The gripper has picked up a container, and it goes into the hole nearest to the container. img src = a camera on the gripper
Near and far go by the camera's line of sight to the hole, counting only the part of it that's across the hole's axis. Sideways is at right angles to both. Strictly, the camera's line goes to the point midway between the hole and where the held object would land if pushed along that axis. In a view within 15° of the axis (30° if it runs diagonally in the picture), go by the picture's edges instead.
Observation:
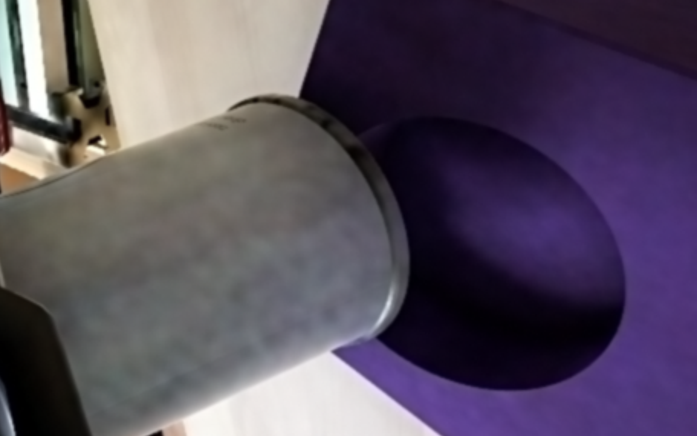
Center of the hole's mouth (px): [444, 256]
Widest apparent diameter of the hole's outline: 333 px
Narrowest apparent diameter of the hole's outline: 246 px
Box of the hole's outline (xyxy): [314, 116, 625, 390]
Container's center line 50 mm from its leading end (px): [73, 311]
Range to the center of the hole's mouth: 16.2 cm
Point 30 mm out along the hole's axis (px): [333, 328]
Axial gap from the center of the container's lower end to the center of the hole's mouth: 9.4 mm
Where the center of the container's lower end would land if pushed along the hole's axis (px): [327, 202]
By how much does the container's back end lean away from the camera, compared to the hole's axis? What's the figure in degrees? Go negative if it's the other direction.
8
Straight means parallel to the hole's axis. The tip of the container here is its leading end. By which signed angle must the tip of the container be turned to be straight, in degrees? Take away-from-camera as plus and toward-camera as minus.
+8°
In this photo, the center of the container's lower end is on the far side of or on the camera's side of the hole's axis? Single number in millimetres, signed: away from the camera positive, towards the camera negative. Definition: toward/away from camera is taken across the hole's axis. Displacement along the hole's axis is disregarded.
13.4
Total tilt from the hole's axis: 10 degrees
